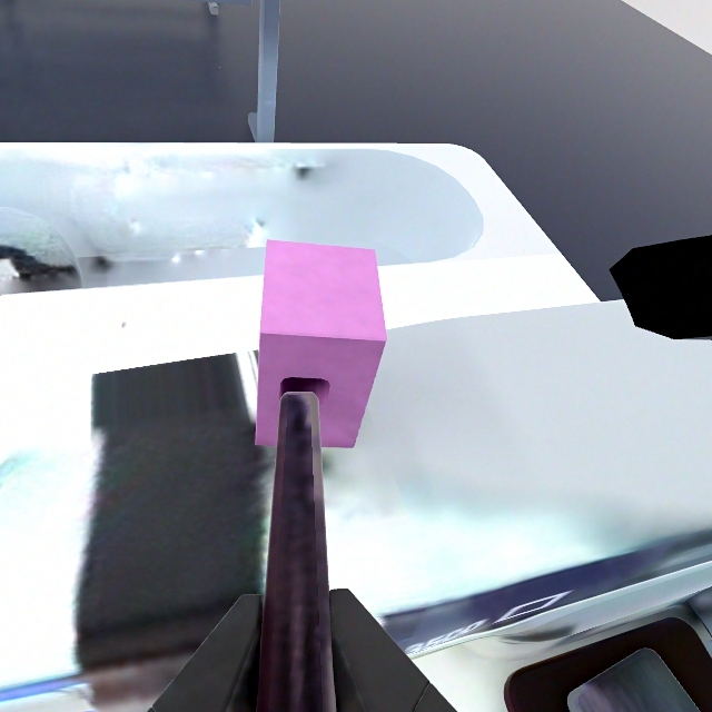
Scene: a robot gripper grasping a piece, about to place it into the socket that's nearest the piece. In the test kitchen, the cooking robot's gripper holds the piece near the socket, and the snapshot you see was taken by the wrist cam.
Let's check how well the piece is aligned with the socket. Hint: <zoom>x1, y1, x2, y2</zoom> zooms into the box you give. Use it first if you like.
<zoom>130, 300, 430, 600</zoom>
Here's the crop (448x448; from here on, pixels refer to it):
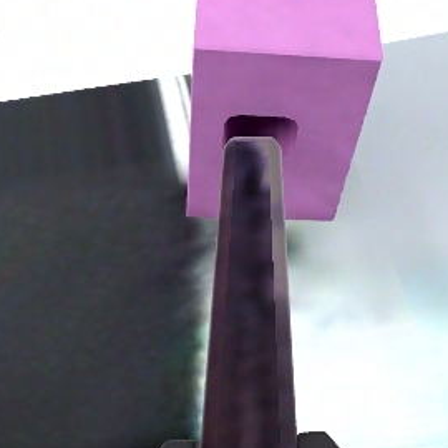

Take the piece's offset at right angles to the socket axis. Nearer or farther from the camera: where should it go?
farther

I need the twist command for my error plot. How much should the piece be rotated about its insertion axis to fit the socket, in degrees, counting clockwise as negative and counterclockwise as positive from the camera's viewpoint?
-6°

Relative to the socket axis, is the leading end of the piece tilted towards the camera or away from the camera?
away

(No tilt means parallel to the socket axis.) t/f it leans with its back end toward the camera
true
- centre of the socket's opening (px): (259, 137)
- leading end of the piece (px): (252, 151)
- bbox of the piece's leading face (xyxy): [225, 132, 279, 169]
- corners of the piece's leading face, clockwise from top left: (225, 132), (279, 132), (279, 168), (227, 169)
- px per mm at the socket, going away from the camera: 2.9
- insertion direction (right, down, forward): [-0.06, -0.76, 0.65]
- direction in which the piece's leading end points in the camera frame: [-0.07, -0.68, 0.73]
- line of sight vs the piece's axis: 47 degrees
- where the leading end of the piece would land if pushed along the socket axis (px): (253, 112)
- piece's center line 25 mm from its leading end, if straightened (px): (251, 268)
